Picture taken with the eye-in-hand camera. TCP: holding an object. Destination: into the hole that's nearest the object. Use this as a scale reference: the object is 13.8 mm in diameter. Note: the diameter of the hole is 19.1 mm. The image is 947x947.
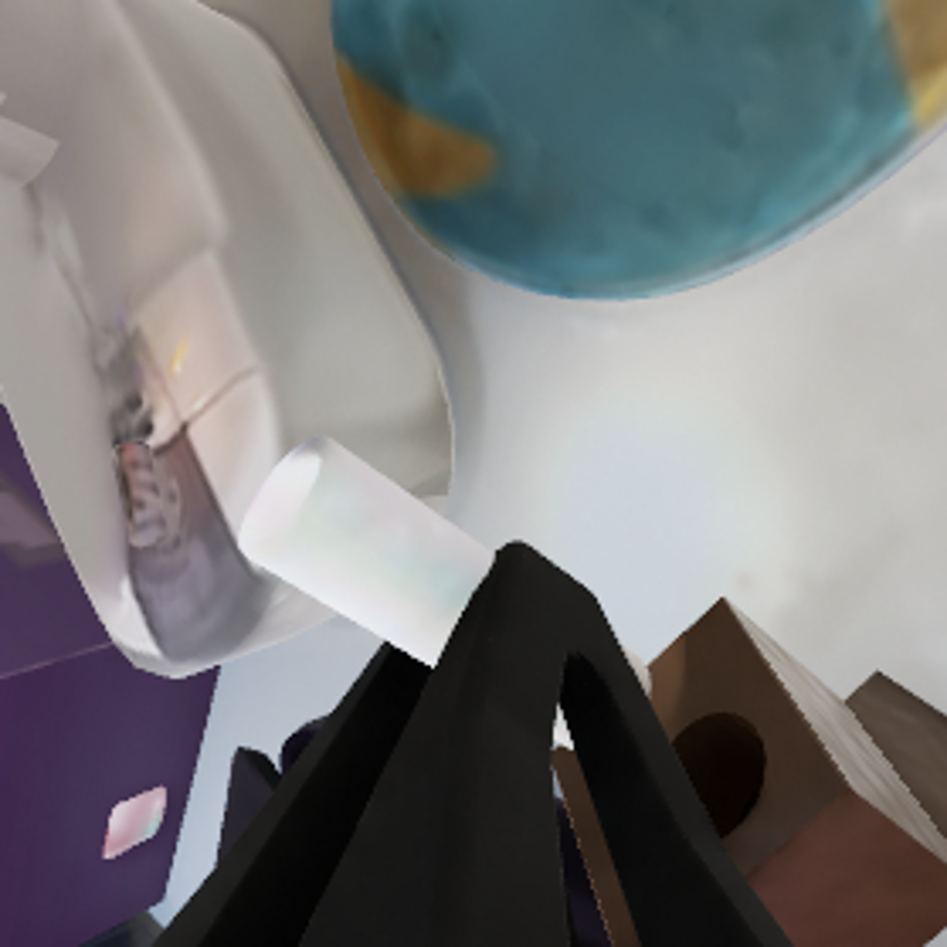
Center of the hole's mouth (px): (707, 776)
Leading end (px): (607, 703)
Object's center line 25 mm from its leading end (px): (465, 610)
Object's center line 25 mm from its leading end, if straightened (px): (467, 603)
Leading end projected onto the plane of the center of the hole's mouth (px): (723, 785)

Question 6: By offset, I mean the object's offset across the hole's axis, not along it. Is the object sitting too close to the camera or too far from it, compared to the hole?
Too close

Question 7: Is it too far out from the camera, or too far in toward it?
Too far in toward the camera, 3 mm.

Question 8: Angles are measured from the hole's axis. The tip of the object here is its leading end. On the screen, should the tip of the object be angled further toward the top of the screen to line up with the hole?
No

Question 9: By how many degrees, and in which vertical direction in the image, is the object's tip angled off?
2° up
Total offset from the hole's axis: 3 mm
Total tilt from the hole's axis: 2 degrees
